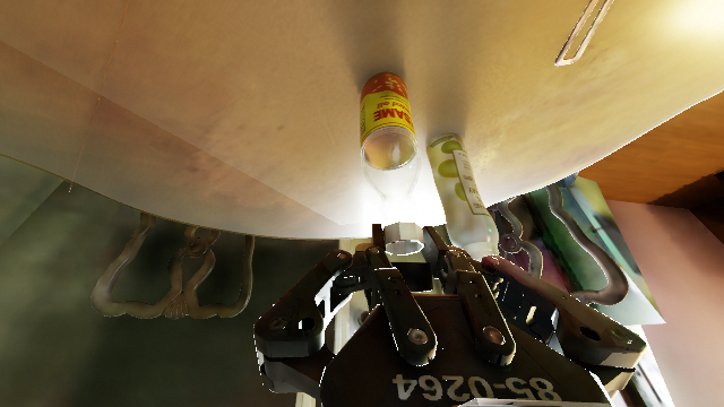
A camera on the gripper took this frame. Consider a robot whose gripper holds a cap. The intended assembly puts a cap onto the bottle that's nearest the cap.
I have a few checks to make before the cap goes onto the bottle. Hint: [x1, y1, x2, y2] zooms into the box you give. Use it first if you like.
[340, 200, 460, 320]
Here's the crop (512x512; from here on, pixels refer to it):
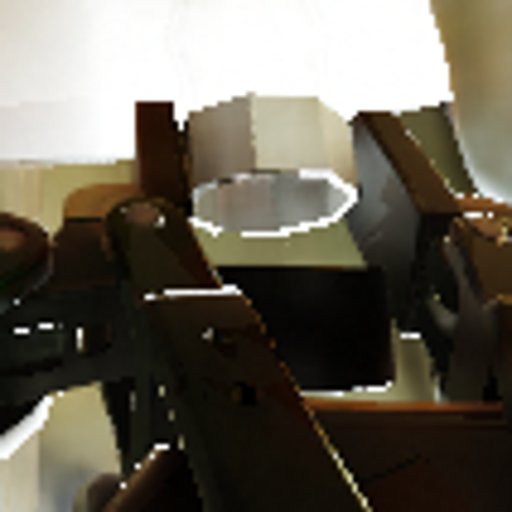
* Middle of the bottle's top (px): x=269, y=205
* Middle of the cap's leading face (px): x=274, y=264
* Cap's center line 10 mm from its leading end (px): x=277, y=329
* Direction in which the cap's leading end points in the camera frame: [0.01, -0.96, 0.26]
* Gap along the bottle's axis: 10 mm
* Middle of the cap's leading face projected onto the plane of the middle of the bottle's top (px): x=267, y=205
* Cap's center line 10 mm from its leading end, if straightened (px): x=282, y=327
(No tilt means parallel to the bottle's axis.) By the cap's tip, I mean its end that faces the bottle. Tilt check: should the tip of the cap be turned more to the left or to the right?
left
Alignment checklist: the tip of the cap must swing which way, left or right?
left
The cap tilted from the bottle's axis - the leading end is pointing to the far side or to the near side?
Near side
